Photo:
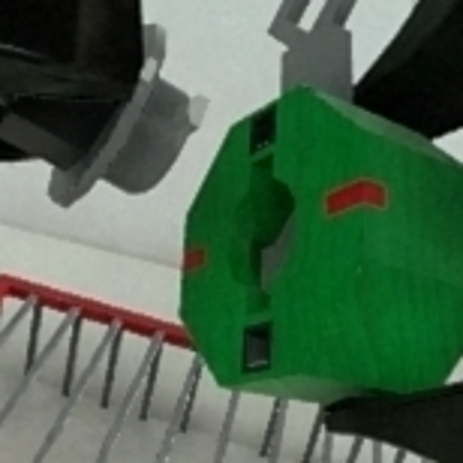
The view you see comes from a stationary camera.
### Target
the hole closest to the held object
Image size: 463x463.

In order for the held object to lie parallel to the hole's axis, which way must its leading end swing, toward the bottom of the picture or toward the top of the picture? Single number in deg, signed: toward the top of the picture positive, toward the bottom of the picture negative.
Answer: 11
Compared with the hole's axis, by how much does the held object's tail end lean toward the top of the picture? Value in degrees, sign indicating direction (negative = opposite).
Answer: 11
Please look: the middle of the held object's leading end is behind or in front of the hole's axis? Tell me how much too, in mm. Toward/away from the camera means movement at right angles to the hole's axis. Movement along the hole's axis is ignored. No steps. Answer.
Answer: 2 mm in front
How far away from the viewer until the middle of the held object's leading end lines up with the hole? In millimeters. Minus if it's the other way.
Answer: 2
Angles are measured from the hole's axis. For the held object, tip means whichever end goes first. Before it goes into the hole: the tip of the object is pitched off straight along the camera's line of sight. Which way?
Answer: Toward the lens
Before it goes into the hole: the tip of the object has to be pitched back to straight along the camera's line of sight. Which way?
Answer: Away from the lens
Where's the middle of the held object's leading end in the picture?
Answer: [166, 148]
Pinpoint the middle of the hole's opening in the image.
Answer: [260, 231]
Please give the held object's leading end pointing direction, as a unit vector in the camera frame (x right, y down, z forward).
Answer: [0.81, 0.47, 0.35]
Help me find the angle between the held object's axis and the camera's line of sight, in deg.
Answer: 73
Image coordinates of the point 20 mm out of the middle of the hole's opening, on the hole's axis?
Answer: [186, 210]
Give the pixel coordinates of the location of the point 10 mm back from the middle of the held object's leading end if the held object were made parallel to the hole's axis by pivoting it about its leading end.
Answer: [123, 134]
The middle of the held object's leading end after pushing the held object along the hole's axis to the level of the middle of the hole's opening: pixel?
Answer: [279, 186]
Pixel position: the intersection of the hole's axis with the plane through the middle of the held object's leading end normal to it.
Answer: [145, 198]
